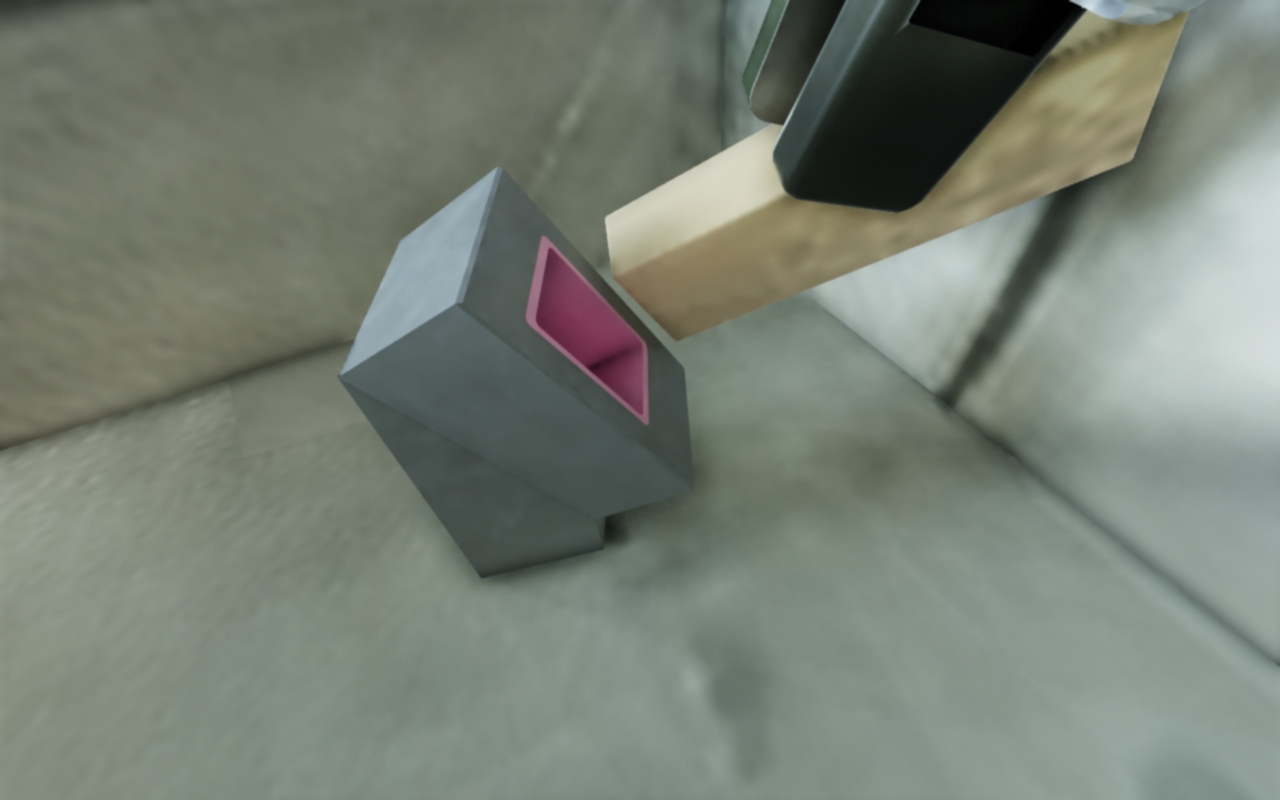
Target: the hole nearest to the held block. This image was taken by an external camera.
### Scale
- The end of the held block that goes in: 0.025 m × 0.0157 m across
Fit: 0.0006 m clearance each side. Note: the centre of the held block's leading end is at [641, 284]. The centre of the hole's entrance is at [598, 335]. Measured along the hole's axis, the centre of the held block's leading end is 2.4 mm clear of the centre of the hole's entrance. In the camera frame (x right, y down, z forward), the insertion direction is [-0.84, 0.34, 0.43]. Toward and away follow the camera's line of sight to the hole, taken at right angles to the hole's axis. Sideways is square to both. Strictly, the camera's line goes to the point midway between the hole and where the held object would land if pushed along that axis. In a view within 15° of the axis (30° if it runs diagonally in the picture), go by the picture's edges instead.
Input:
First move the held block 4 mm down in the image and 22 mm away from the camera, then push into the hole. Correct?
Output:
Not yet. That move goes the wrong way. Swing the held block's rear end 2° toward the camera, pivoting on its leading end. Roll it 11° clockwise, as seen from its rear end. Move the held block 4 mm down in the image and 22 mm toward the camera. Then slide it straight in.
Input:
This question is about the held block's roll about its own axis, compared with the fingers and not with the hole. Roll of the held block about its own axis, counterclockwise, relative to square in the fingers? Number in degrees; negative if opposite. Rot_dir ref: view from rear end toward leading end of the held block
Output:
1
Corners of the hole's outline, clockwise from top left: [548, 244], [642, 343], [643, 417], [535, 323]
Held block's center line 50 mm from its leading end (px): [919, 145]
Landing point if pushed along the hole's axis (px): [631, 289]
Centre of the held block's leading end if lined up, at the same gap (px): [610, 329]
